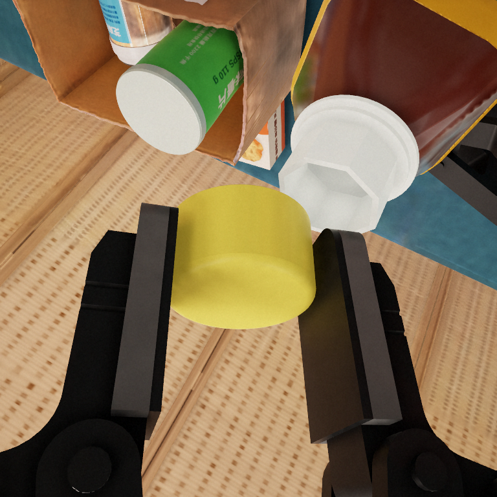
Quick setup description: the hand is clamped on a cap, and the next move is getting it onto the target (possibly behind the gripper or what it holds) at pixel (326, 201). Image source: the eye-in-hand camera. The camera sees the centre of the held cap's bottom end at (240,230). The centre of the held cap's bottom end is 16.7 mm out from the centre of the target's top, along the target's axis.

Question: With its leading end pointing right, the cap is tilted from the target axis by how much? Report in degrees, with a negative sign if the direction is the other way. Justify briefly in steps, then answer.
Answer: Leading end at (240,230)
10 mm back along its center line: (240,269)
If it were straight, that would be at (218,264)
The difference has a component of 21.3 px right
At about 4.77 px/mm, that's 21.3 / 4.77 = 4.5 mm
Its back end leans asin(4.5 / 10) = 27° that way, so its leading end points left
So: -27
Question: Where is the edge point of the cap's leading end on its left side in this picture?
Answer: (170,219)
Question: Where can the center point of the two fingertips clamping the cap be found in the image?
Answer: (244,268)
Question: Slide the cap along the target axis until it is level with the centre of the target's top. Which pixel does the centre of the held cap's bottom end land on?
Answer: (272,181)
